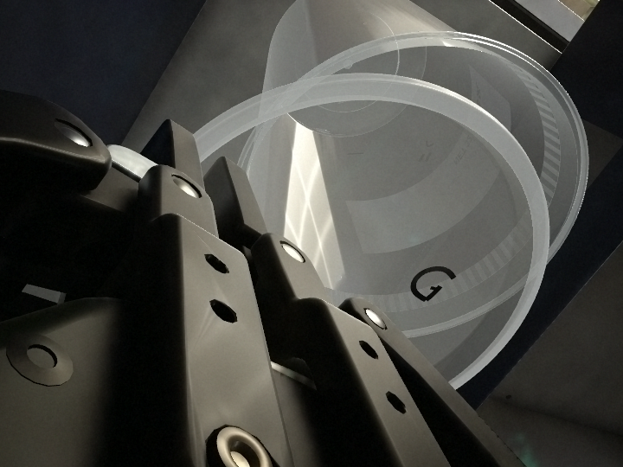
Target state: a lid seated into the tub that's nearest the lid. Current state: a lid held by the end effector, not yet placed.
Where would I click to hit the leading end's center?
[337, 276]
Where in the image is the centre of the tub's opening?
[409, 214]
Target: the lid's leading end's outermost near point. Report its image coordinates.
[272, 109]
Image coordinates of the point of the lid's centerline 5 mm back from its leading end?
[341, 287]
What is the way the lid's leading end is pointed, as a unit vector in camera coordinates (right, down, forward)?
[-0.15, -0.54, 0.83]
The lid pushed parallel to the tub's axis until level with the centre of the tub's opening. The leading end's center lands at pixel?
[324, 214]
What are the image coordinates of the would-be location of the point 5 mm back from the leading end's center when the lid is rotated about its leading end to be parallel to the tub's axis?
[340, 288]
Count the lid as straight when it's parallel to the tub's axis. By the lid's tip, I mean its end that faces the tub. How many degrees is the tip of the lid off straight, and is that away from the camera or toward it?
3°, away from the camera
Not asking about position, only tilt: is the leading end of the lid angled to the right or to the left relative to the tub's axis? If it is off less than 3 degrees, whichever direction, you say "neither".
Left
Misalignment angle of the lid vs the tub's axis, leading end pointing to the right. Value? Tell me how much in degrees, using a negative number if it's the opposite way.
-5
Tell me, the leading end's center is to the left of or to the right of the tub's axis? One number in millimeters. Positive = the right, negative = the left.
-26.2
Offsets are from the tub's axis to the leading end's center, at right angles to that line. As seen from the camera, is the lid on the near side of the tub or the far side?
near
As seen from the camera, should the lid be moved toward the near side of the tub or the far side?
far
